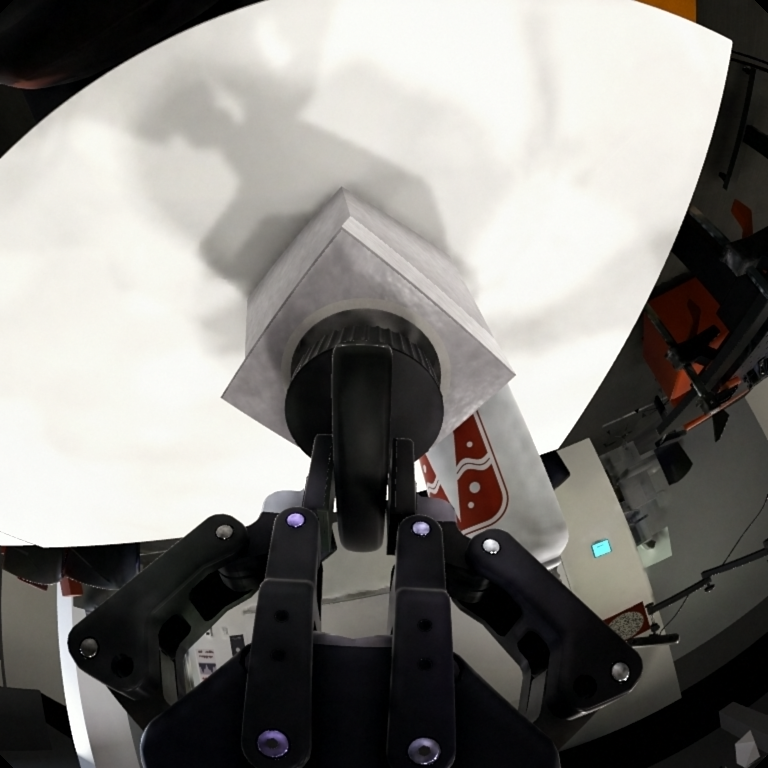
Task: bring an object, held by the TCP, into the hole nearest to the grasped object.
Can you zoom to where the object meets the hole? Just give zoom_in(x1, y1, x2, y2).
zoom_in(230, 260, 550, 580)
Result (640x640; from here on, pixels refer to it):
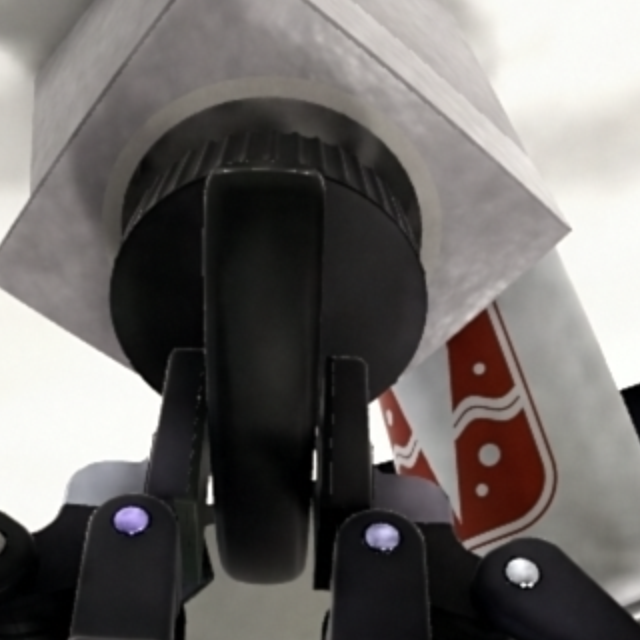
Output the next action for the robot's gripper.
Swing the object's tail end 3° away from the camera, pivoting on its leading end. Move the object 5 mm towards the camera. Then guide it straight in.
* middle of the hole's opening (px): (270, 240)
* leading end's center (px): (270, 264)
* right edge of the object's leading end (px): (410, 274)
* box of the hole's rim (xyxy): [121, 97, 421, 356]
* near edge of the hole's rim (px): (282, 97)
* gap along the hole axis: 3 mm
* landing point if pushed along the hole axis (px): (270, 258)
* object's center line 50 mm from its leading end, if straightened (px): (258, 412)
